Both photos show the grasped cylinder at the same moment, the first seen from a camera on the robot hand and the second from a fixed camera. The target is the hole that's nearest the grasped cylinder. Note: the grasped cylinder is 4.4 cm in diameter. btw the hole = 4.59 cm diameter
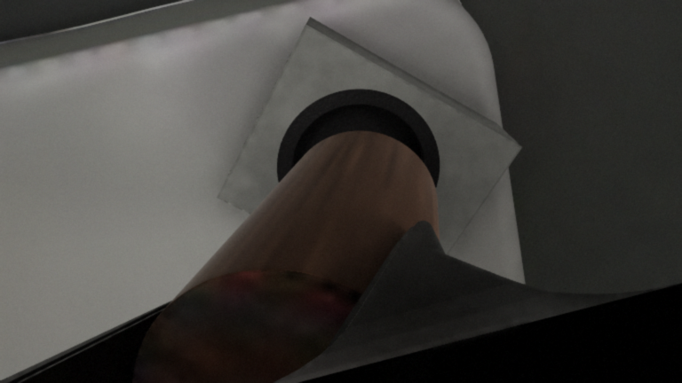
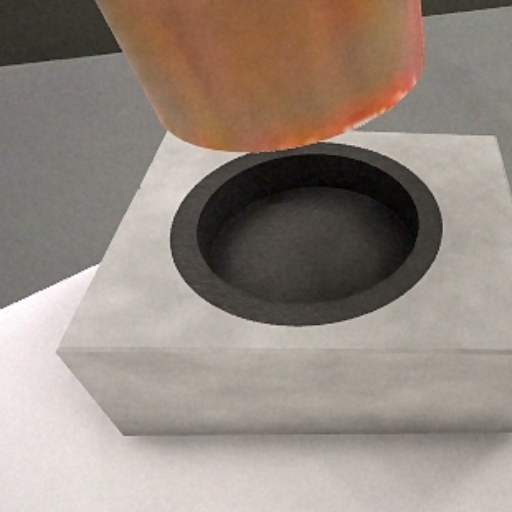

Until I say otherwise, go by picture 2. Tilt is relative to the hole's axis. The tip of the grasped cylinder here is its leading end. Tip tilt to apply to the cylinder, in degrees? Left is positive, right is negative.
+10°
